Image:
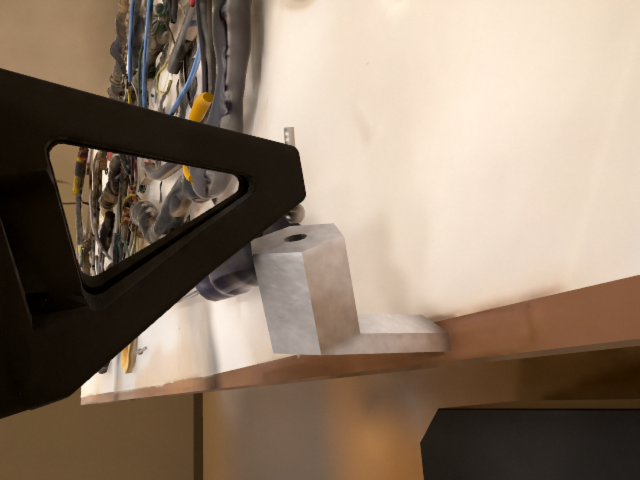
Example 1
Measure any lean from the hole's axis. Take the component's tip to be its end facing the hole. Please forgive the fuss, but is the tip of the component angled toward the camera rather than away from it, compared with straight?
Yes

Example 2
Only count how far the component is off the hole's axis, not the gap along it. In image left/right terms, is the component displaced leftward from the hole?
No

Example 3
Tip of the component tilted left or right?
Left

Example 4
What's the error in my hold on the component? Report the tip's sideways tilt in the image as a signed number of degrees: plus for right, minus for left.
-7°

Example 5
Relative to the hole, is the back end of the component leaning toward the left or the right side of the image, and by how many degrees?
Toward the right side, 7 degrees
